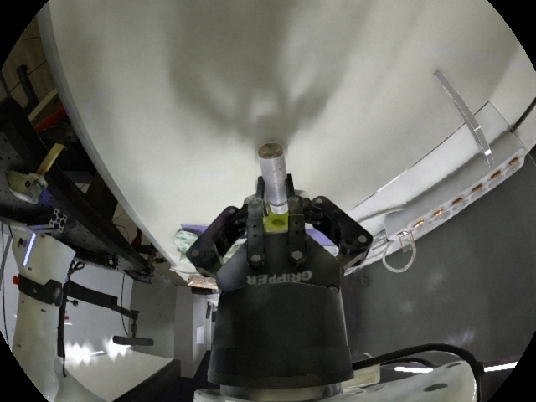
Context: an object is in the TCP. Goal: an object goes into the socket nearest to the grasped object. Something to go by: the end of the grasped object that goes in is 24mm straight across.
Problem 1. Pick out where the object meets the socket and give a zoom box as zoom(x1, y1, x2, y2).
zoom(220, 120, 340, 240)
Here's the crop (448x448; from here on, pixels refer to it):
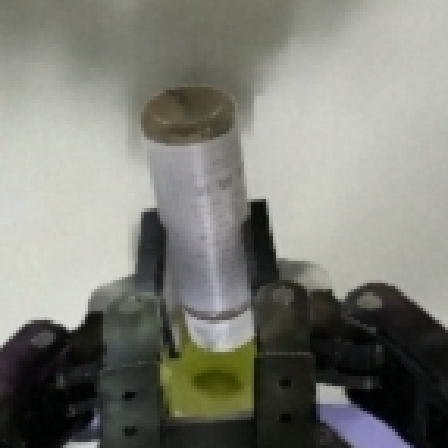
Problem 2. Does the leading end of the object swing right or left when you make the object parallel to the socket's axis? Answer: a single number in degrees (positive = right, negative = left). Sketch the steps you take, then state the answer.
Leading end at (223, 327)
50 mm back along its center line: (201, 193)
If it were straight, that would be at (231, 226)
The difference has a component of 32.7 px left
At about 3.98 px/mm, that's 32.7 / 3.98 = 8.2 mm
Its rear end leans asin(8.2 / 50) = 9° that way, so its leading end points right
Final answer: -9
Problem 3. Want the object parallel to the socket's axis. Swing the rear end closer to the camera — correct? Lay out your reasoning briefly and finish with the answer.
Leading end at (223, 327)
50 mm back along its center line: (201, 193)
If it were straight, that would be at (231, 226)
The difference has a component of 35.3 px farther from the camera
At about 3.08 px/mm, that's 35.3 / 3.08 = 11.5 mm
Its rear end leans asin(11.5 / 50) = 13° that way, so its leading end points closer to the camera
Final answer: Yes
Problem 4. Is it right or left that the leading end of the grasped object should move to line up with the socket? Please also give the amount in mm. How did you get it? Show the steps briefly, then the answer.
Leading end at (223, 327), socket at (219, 361)
Gap along the axis ≈ 22.6 mm
Pushed straight in, it lands at (220, 361)
Its miss has a component of 0.8 px right
Scale that way ≈ 3.07 px/mm
Offset = 0.8 / 3.07 = 0.3 mm
Final answer: Left, 0.3 mm
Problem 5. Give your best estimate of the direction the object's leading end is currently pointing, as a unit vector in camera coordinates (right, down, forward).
[0.15, 0.71, 0.69]
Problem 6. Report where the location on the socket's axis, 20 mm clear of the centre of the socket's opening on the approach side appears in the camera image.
(221, 331)
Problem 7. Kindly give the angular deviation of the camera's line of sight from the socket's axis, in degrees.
27 deg
